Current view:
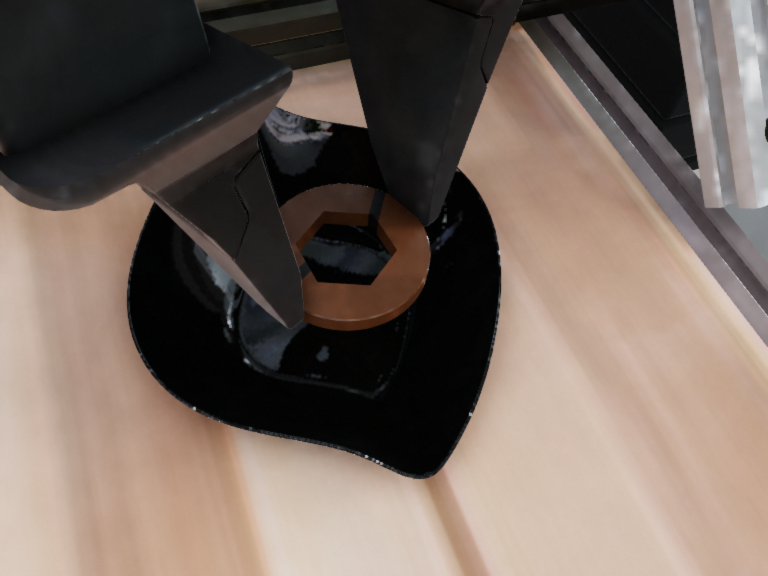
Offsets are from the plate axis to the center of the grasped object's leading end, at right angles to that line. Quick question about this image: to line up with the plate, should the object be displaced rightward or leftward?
It should be displaced leftward.
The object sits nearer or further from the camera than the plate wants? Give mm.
Nearer, 5.4 mm.
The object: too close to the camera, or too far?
Too close
